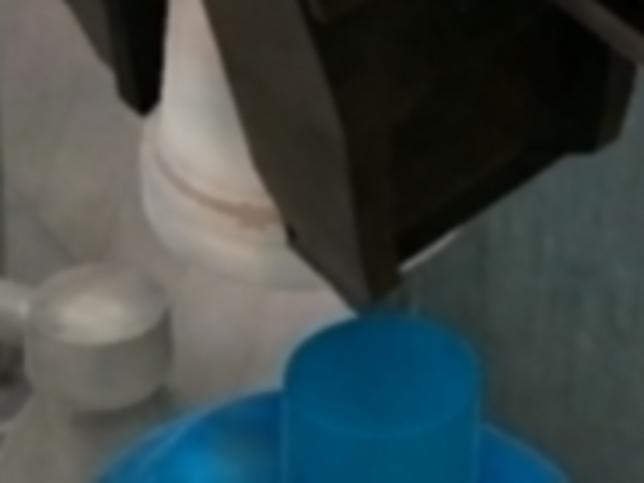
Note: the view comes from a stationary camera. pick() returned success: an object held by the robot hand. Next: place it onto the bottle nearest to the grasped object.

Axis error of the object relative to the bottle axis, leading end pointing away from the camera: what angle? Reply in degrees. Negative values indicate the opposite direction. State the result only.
+3

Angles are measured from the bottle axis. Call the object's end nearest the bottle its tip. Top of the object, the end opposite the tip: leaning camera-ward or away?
Camera-ward

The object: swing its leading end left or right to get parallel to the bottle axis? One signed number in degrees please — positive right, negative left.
-1

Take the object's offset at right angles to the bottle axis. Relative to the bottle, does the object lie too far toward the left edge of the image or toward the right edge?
It lies too far toward the left edge.

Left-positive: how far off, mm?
5.9 mm

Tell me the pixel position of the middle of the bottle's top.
(382, 370)

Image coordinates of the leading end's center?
(310, 191)

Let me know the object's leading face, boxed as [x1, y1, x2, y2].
[143, 96, 475, 296]

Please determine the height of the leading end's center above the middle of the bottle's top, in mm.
16.1 mm

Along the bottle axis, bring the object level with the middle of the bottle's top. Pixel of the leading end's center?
(307, 362)

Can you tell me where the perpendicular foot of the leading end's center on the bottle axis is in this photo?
(388, 199)
